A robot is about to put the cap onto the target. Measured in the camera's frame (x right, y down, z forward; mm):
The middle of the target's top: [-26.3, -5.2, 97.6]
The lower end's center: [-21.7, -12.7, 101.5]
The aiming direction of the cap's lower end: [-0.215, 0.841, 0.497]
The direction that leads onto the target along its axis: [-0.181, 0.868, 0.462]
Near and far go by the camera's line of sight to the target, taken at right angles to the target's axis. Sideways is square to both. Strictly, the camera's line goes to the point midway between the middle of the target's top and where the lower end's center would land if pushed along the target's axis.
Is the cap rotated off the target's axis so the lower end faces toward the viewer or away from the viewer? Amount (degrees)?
3° away
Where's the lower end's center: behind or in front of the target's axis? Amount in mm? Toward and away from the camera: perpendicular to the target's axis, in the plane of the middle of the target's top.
6.2 mm behind
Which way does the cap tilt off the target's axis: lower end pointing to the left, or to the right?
Left
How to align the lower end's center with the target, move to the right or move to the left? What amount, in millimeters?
4.8 mm left
